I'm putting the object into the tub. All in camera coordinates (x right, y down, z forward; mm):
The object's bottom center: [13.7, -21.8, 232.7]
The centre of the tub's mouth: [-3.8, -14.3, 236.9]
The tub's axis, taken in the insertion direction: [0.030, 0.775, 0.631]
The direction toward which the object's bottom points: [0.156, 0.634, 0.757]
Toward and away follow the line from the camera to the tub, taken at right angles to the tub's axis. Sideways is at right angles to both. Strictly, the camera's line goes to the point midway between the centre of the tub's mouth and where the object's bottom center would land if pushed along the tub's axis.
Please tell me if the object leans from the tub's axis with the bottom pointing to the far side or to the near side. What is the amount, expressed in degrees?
11° to the far side

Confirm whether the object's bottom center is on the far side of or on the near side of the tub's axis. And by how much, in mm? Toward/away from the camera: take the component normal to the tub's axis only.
2 mm to the far side

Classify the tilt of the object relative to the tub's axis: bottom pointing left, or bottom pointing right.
Right

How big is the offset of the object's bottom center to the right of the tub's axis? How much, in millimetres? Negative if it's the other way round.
18
